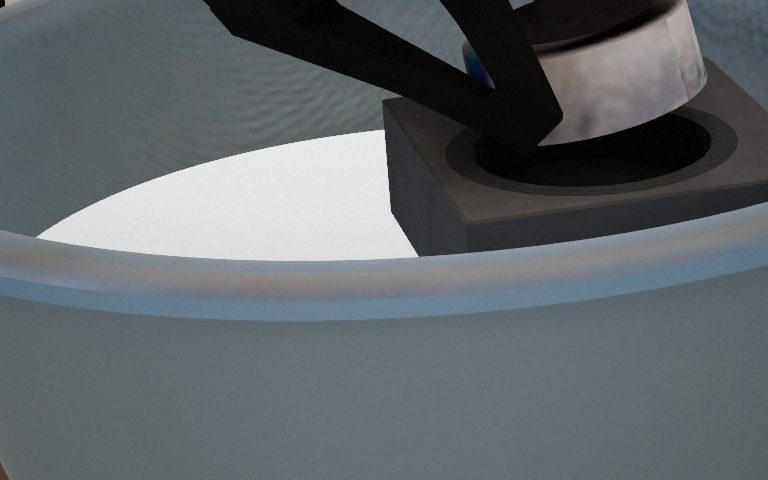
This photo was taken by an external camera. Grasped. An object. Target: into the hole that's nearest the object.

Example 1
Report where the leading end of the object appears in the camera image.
(591, 101)

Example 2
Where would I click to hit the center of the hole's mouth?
(590, 145)

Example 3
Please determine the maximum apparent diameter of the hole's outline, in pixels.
240 px

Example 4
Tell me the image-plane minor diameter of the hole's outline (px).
79 px

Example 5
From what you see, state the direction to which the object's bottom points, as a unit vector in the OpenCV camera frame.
[0.25, 0.91, 0.32]

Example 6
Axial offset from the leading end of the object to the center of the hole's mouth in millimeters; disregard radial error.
8.0 mm

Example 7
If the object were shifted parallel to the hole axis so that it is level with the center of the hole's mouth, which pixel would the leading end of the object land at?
(593, 133)

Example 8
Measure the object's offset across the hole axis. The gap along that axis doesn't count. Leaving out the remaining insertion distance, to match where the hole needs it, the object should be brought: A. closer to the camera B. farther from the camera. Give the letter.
A

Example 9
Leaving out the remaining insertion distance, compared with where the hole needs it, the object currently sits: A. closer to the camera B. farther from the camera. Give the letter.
B

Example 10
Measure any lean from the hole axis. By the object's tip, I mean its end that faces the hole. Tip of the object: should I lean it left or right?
Left.

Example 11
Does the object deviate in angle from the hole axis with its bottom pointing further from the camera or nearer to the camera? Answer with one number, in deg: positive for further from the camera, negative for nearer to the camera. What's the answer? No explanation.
-1
